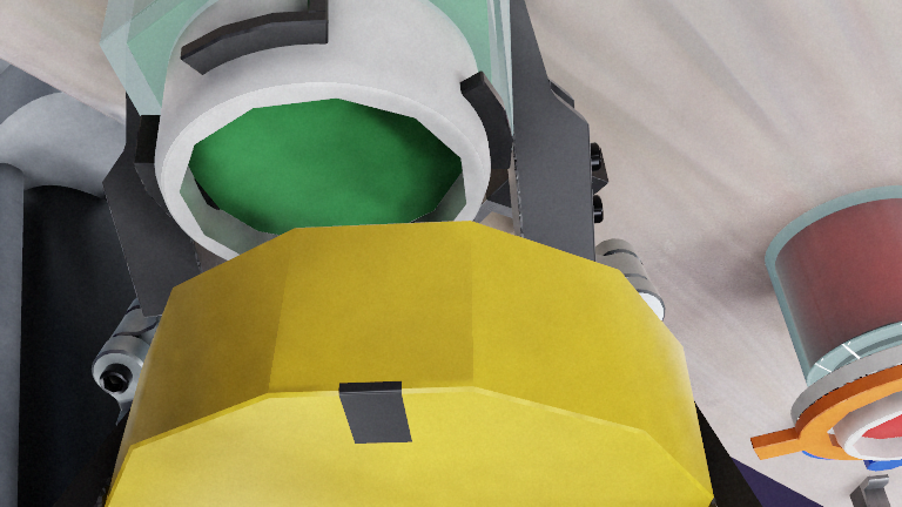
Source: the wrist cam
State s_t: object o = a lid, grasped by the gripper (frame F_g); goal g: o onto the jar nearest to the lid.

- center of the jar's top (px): (327, 198)
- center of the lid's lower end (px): (415, 390)
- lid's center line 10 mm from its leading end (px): (412, 468)
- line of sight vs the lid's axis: 59.7 deg
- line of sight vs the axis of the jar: 52.5 deg
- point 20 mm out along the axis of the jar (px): (327, 325)
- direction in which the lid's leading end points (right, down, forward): [0.00, -0.77, 0.64]
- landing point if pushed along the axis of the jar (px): (402, 196)
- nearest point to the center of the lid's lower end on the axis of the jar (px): (328, 395)
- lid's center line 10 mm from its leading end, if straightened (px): (420, 471)
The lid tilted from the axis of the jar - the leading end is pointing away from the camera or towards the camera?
away
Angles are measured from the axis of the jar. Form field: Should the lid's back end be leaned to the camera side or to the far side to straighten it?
The back end should be leaned 5.7° to the far side.
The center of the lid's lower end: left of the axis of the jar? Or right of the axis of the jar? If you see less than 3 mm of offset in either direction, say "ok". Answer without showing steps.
right
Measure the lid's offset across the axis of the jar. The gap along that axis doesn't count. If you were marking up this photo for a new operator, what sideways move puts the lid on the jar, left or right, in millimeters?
Left, 10.4 mm
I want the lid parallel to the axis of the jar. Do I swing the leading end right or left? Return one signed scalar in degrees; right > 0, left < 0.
-5.3
